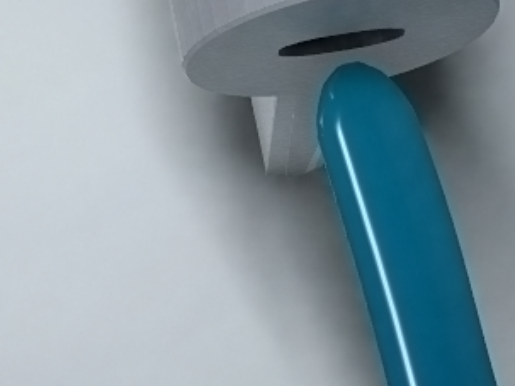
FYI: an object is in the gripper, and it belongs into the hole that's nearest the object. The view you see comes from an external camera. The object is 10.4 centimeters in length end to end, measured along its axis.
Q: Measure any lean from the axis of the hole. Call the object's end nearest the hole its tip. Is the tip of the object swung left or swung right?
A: It's swung left.

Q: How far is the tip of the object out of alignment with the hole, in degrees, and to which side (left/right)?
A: 4.0 degrees, left

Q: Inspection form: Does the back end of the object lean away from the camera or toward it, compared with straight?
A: The back end leans 5.4° toward the camera.

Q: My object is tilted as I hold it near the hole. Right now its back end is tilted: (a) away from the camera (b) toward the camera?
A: b

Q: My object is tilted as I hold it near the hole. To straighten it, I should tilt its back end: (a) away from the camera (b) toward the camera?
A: a
